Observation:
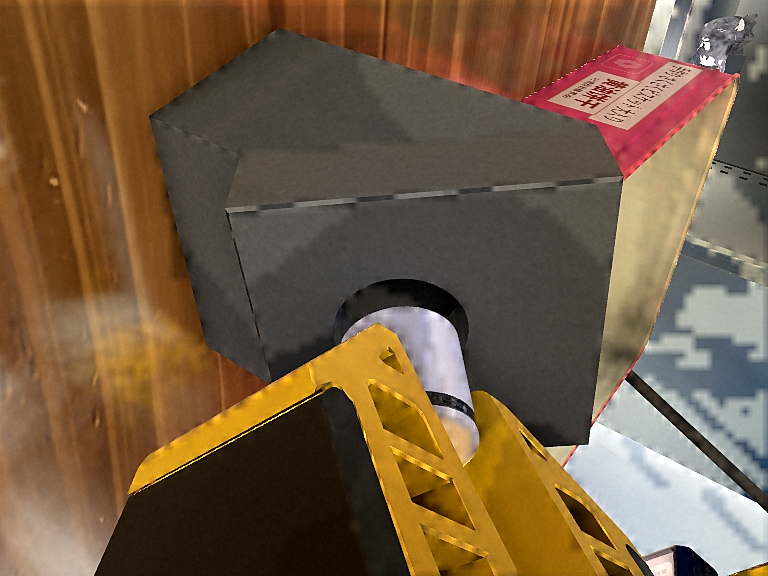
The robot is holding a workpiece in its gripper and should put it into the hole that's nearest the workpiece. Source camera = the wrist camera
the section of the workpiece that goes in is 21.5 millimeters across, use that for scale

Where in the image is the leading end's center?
(398, 345)
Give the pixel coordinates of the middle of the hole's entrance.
(400, 332)
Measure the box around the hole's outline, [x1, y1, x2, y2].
[333, 278, 468, 380]
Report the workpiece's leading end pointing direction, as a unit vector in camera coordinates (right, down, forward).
[-0.09, -0.71, 0.70]
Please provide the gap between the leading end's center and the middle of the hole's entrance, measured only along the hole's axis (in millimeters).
5.4 mm
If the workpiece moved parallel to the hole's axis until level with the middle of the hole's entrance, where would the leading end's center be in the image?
(398, 325)
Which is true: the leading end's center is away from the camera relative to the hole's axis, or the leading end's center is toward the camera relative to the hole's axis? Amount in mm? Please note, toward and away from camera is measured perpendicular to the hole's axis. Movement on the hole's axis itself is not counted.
Toward, 1.7 mm
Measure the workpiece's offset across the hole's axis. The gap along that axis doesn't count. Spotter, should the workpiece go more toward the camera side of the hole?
No
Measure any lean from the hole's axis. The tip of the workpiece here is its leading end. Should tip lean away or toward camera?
away
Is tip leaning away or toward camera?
toward
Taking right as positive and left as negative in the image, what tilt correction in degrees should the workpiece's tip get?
4°
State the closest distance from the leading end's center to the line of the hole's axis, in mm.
1.8 mm
